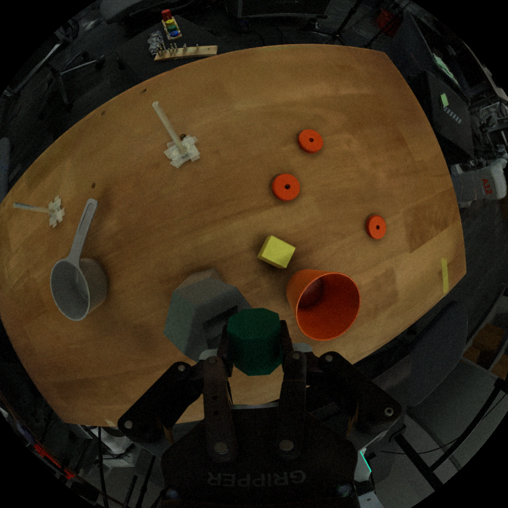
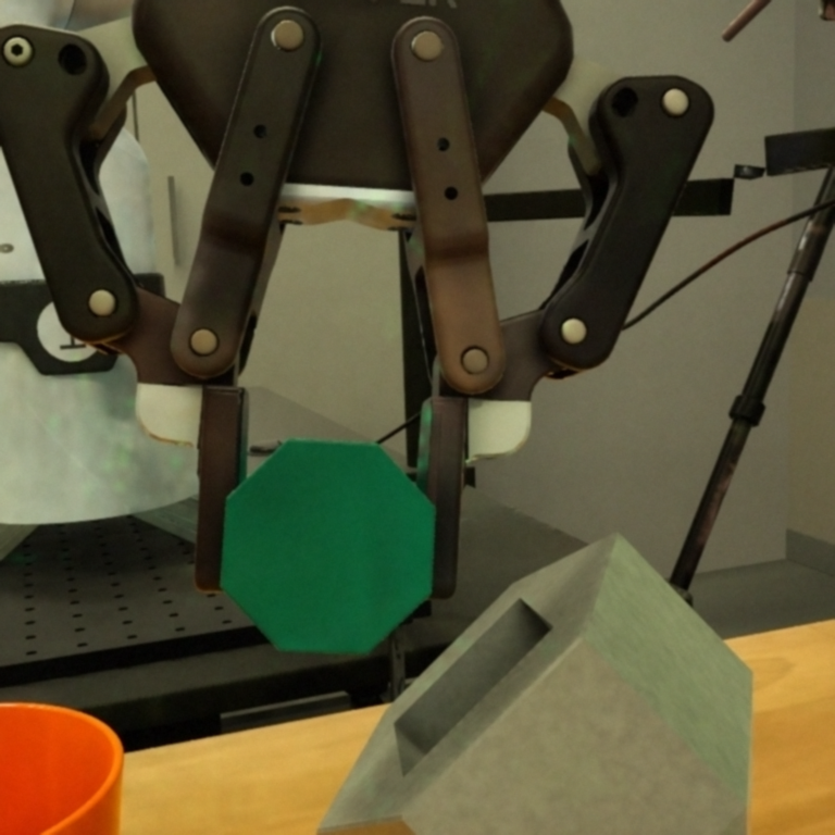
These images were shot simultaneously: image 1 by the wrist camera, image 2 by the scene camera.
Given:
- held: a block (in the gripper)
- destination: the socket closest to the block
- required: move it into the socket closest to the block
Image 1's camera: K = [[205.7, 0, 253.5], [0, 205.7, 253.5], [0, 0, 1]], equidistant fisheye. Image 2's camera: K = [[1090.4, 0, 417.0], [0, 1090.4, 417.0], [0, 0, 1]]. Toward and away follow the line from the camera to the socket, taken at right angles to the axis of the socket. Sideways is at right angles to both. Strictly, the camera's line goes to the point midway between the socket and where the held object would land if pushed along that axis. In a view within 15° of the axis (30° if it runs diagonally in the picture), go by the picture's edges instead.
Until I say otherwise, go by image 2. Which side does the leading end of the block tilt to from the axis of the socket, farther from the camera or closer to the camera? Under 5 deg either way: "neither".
neither
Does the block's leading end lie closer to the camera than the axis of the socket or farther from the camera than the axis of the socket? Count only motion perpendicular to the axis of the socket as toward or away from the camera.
Closer
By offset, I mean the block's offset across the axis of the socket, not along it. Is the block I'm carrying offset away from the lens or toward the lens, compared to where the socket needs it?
It's offset toward the lens.
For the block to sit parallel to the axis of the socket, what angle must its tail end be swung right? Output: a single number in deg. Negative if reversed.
-1
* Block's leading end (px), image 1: [239, 332]
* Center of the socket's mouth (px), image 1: [223, 331]
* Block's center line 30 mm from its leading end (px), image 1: [267, 347]
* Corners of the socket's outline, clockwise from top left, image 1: [202, 323], [237, 304], [241, 338], [210, 358]
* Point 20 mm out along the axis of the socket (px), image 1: [238, 340]
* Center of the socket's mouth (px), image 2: [467, 679]
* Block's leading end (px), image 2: [392, 608]
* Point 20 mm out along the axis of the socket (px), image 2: [398, 609]
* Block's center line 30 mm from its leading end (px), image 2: [287, 495]
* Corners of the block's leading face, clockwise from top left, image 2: [354, 625], [419, 564], [438, 588], [360, 661]
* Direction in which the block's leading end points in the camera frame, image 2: [0.68, 0.74, 0.04]
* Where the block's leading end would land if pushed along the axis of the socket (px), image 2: [473, 690]
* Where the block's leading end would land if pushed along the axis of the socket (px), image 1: [222, 322]
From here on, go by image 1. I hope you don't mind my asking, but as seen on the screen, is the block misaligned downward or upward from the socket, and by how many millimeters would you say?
Upward, 6.5 mm
